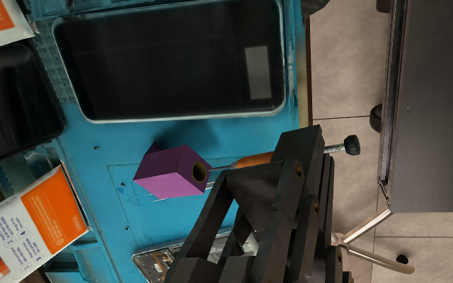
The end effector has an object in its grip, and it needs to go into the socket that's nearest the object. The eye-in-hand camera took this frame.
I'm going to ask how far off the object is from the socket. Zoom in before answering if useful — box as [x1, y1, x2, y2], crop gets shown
[160, 120, 260, 220]
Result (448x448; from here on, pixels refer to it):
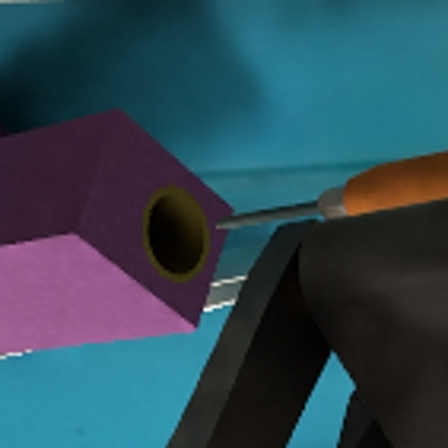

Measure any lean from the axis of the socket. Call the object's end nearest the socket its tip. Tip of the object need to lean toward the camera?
No

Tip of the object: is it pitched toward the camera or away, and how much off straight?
Toward, 5°

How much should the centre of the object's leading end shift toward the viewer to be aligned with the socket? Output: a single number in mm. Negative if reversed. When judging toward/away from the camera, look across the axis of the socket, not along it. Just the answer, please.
-0.1
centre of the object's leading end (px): (215,224)
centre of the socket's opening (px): (176,234)
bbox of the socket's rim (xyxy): [147, 193, 204, 274]
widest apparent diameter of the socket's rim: 82 px
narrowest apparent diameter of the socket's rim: 55 px
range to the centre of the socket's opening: 23.0 cm
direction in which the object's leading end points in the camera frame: [-0.83, 0.19, 0.53]
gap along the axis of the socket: 8.3 mm
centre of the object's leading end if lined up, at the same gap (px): (215,227)
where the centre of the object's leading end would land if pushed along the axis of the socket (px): (175,231)
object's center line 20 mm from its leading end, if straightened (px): (317,206)
